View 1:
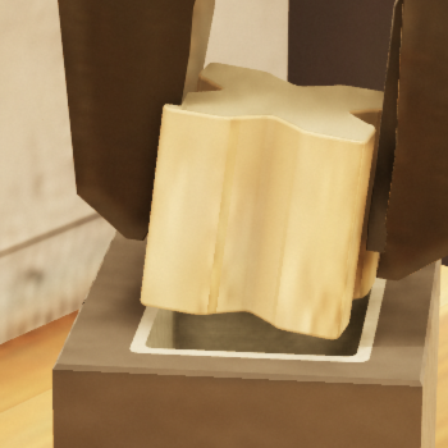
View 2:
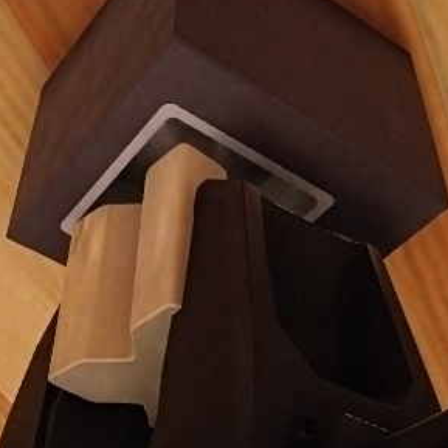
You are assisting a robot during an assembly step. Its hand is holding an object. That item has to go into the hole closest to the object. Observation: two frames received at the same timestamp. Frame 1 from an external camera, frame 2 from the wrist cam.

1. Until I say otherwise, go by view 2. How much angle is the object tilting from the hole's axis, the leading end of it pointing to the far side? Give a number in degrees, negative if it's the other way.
-6.6
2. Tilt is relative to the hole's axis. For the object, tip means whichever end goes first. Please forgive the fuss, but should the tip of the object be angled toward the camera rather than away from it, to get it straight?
No
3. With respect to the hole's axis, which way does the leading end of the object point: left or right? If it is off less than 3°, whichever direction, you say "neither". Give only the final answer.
neither
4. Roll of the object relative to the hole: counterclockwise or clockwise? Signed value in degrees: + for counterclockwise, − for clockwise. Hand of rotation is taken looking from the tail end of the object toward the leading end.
-6.5
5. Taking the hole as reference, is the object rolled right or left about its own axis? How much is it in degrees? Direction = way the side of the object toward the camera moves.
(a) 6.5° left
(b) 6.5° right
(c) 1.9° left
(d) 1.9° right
b
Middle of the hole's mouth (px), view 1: (262, 313)
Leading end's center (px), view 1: (260, 293)
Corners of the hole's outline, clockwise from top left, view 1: (172, 271), (373, 280), (358, 357), (143, 347)
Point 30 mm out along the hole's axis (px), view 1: (265, 80)
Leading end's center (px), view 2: (191, 226)
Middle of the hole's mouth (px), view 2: (193, 214)
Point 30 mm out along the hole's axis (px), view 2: (188, 390)
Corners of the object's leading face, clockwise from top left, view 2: (68, 226), (183, 138), (317, 226), (197, 297)
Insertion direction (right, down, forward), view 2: [0.04, -0.67, 0.74]
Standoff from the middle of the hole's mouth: 2.8 mm
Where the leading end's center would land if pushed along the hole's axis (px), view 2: (192, 212)
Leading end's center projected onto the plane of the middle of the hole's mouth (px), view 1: (260, 314)
